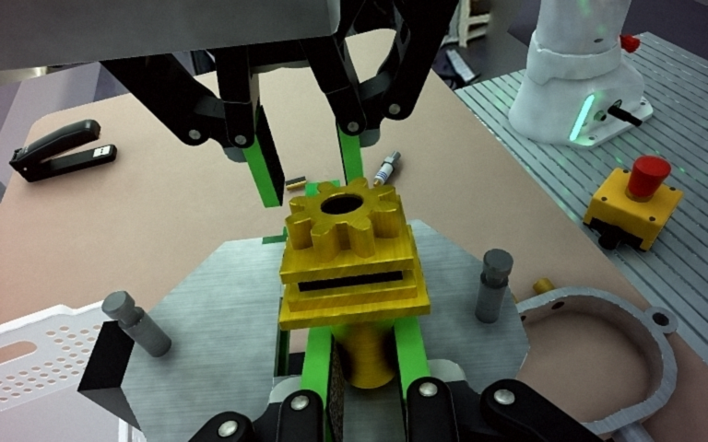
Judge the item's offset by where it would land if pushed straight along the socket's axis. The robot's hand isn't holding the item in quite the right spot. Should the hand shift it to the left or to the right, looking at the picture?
It should shift it to the left.
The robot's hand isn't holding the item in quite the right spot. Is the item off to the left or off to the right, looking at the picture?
It's off to the right.
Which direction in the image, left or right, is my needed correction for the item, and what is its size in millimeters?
Left, 14.7 mm
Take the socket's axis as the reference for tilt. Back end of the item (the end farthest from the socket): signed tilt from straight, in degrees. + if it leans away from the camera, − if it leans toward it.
16°
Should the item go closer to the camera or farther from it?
Farther
